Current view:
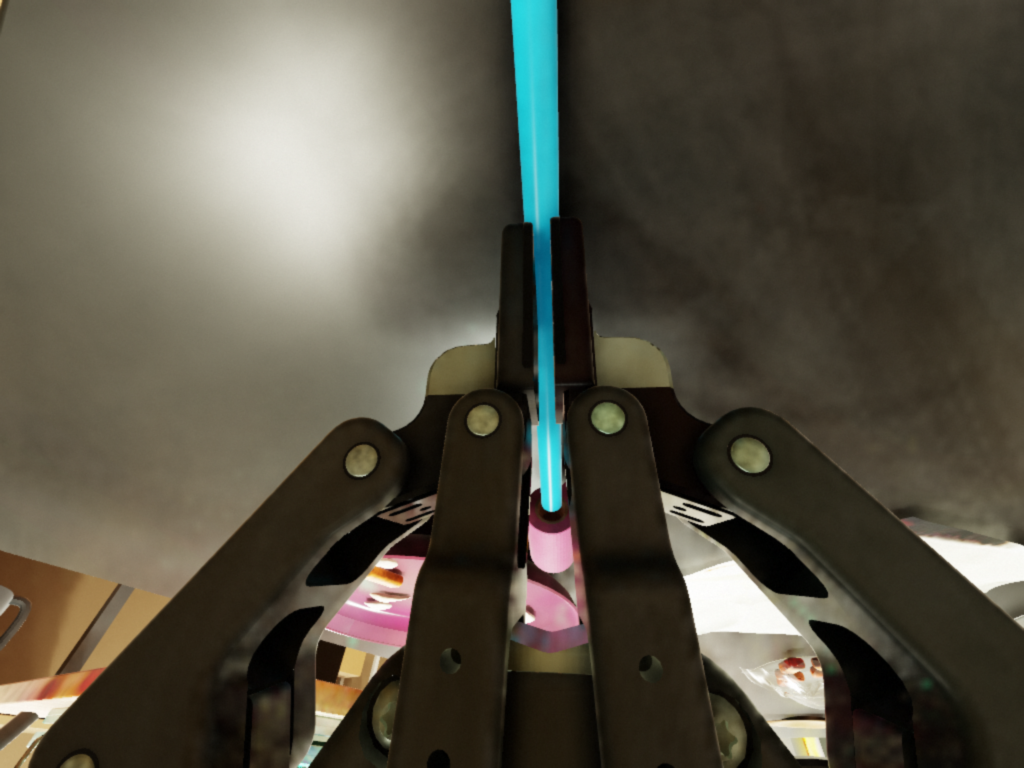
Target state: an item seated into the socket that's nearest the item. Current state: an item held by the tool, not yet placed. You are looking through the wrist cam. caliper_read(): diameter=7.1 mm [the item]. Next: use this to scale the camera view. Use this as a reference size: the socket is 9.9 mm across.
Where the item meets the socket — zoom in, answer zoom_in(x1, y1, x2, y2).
zoom_in(480, 440, 590, 550)
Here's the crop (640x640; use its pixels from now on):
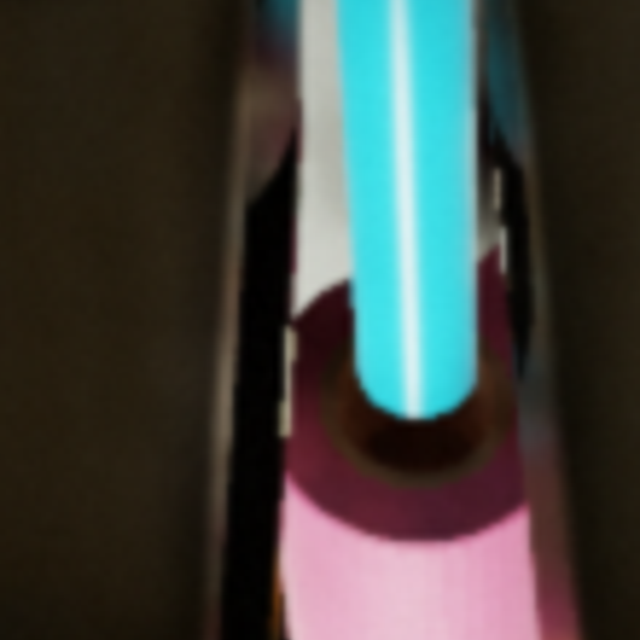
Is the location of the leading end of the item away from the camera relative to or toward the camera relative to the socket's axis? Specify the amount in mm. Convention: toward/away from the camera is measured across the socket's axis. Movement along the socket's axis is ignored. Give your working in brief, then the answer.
Leading end at (417, 369), socket at (415, 397)
Gap along the axis ≈ 3.7 mm
Pushed straight in, it lands at (418, 399)
Its miss has a component of 2.3 px toward the camera
Scale that way ≈ 14.91 px/mm
Offset = 2.3 / 14.91 = 0.2 mm
Final answer: Toward, 0.2 mm
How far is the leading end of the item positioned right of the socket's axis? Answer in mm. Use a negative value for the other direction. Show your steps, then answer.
Leading end at (417, 369), socket at (415, 397)
Gap along the axis ≈ 3.7 mm
Pushed straight in, it lands at (418, 399)
Its miss has a component of 2.4 px right
Scale that way ≈ 16.21 px/mm
Offset = 2.4 / 16.21 = 0.1 mm
Final answer: +0.1
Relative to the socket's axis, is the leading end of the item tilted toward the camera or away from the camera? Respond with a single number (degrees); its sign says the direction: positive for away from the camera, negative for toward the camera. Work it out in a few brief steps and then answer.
If it were straight, the item would be seen about 29° from end-on
It's seen about 35° from end-on
Its tail end leans 35 - 29 = 6° away from the camera, so its leading end points toward the camera
Final answer: -6
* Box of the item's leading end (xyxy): [357, 320, 476, 421]
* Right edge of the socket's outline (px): (496, 397)
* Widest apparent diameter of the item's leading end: 119 px
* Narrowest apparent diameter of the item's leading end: 100 px
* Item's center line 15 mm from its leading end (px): (411, 211)
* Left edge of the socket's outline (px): (334, 397)
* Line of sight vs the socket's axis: 28°
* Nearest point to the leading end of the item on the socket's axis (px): (414, 367)
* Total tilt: 7°
